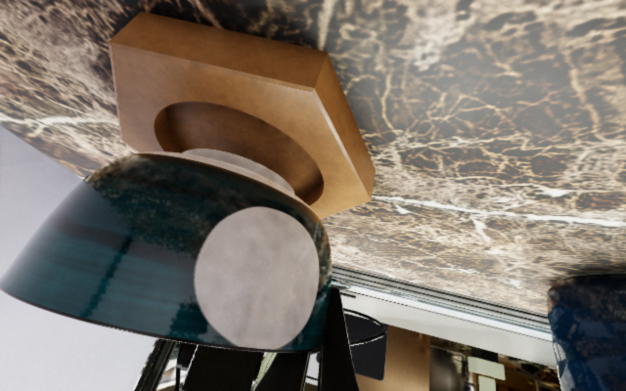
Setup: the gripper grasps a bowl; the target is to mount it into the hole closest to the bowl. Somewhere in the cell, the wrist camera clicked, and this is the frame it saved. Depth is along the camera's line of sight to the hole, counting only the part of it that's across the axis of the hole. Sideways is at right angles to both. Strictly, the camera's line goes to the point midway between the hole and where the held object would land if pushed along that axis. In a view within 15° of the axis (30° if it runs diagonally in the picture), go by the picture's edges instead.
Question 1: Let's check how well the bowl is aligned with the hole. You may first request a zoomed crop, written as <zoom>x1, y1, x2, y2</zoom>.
<zoom>70, 0, 390, 320</zoom>
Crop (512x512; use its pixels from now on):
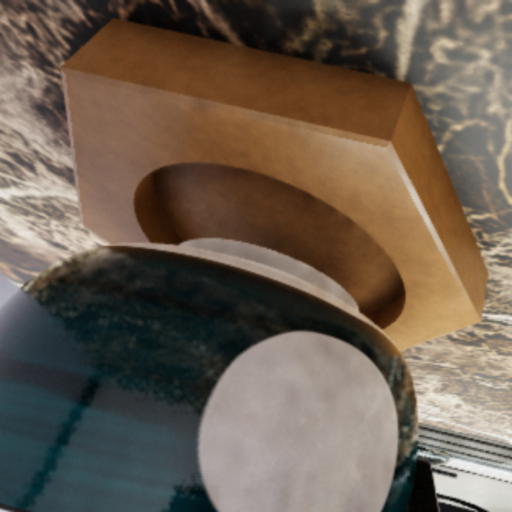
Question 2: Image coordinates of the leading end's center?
(271, 289)
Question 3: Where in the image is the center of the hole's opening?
(275, 272)
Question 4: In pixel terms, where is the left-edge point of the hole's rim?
(134, 209)
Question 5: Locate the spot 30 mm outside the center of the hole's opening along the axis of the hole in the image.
(235, 358)
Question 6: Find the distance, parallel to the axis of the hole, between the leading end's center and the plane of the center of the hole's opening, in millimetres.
3.9 mm
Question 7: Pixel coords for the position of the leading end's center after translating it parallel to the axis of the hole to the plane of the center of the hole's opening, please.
(275, 280)
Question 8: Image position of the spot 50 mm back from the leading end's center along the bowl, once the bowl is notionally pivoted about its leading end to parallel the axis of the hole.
(200, 446)
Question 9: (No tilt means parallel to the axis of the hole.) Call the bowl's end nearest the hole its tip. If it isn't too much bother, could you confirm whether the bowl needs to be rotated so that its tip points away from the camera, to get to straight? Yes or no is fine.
Yes
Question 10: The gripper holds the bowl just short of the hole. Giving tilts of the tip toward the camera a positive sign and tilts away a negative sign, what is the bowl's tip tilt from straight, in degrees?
+5°
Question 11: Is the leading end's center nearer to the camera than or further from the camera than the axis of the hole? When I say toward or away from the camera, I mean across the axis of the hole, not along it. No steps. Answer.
further
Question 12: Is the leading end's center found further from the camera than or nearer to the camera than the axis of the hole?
further
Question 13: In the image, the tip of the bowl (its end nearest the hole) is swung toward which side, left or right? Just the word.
left
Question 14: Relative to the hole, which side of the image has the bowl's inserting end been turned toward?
Left
